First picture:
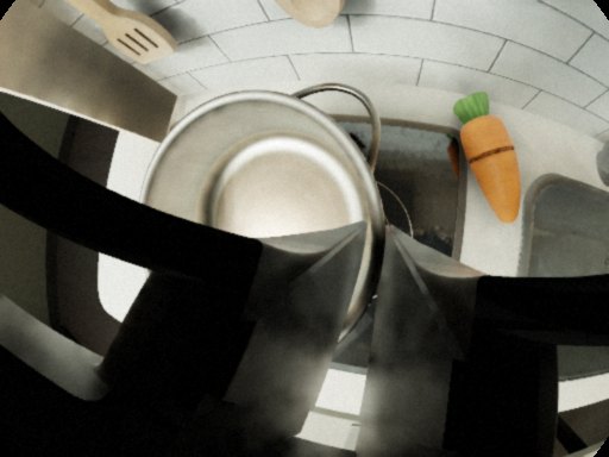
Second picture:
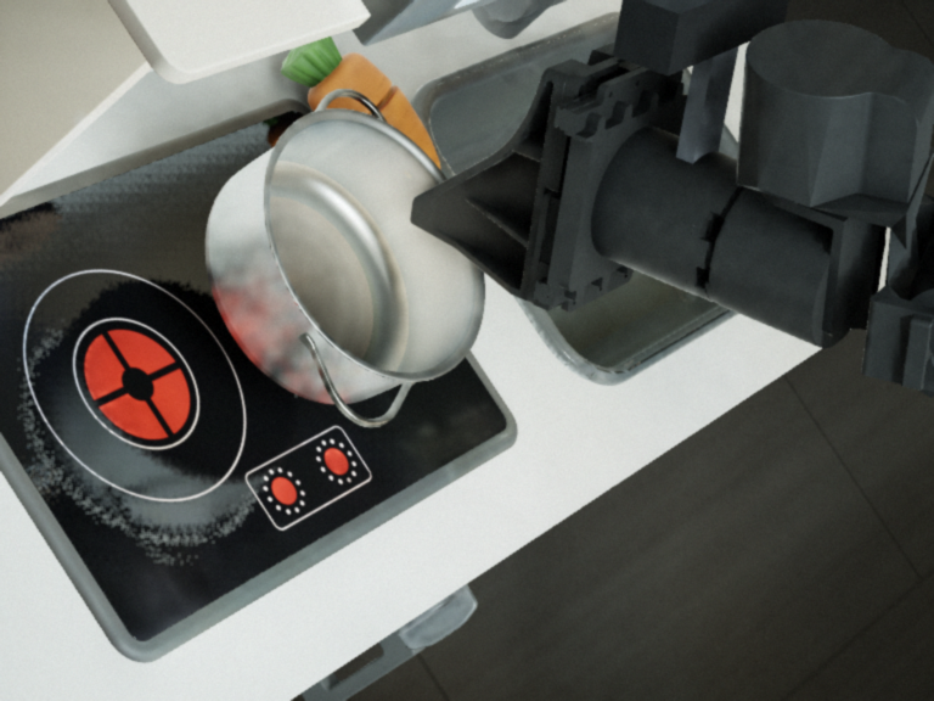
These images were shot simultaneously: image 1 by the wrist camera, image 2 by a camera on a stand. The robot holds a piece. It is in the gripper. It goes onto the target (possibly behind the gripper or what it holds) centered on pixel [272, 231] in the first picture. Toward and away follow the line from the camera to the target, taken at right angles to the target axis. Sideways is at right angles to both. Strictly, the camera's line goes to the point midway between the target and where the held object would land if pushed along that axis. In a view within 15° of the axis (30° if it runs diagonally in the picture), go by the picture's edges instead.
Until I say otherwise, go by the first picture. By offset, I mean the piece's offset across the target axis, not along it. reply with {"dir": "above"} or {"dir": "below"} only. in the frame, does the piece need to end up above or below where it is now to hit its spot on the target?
{"dir": "below"}
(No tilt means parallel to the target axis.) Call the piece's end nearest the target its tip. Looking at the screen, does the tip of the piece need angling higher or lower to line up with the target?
Lower
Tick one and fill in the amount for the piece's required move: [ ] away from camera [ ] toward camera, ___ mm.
Away from camera, 17.8 mm
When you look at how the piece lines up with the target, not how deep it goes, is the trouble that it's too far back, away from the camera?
No
